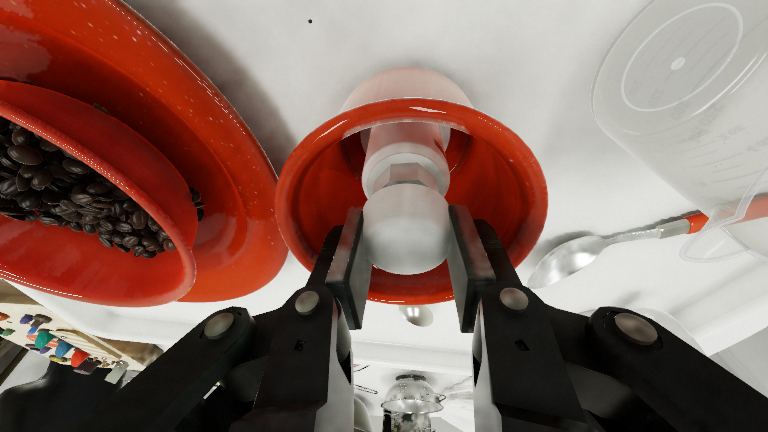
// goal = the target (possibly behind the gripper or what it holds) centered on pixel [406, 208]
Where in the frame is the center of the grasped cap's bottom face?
(405, 217)
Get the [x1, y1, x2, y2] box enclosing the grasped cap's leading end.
[362, 183, 449, 243]
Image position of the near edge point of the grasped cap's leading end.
(405, 183)
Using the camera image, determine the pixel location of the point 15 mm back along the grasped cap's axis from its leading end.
(406, 250)
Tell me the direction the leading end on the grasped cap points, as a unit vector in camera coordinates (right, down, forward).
[0.04, -0.73, 0.68]
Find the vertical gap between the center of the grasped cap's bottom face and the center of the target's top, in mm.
3.3 mm
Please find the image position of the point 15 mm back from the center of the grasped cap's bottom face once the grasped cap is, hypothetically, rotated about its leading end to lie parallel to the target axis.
(405, 247)
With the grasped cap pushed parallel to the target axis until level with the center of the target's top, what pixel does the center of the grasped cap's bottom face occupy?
(405, 211)
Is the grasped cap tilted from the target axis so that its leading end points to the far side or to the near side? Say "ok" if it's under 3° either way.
near side
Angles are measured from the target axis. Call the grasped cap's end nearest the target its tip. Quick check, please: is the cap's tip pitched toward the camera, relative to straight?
Yes
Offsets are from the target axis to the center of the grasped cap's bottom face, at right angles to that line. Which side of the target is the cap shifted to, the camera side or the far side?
The far side, 1.5 mm.
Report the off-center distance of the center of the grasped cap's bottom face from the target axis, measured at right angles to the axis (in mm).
1.5 mm
